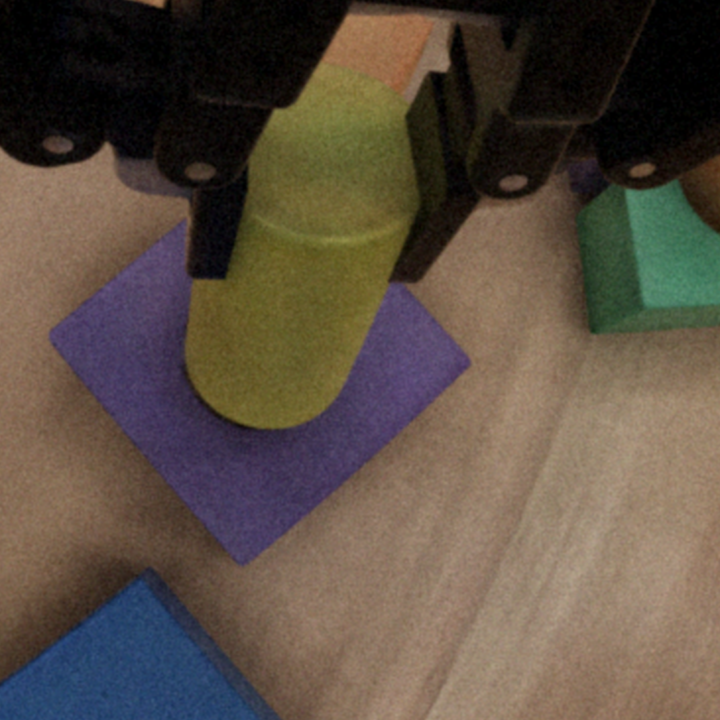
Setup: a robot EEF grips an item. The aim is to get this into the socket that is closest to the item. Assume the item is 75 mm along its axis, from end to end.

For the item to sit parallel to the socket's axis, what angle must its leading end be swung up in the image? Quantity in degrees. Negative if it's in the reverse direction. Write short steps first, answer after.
Leading end at (267, 353)
50 mm back along its center line: (301, 231)
If it were straight, that would be at (282, 310)
The difference has a component of 81.9 px up in the image
At about 5.35 px/mm, that's 81.9 / 5.35 = 15.3 mm
Its rear end leans asin(15.3 / 50) = 18° that way, so its leading end points down in the image
Answer: 18

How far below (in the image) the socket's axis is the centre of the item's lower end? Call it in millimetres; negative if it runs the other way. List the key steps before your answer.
Leading end at (267, 353), socket at (260, 349)
Gap along the axis ≈ 10.4 mm
Pushed straight in, it lands at (264, 360)
Its miss has a component of 10.8 px down in the image
Scale that way ≈ 4.08 px/mm
Offset = 10.8 / 4.08 = 2.6 mm
Answer: 2.6

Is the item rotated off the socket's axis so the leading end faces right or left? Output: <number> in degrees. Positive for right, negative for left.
-5

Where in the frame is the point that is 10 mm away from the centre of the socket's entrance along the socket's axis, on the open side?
(262, 342)

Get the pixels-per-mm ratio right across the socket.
4.1
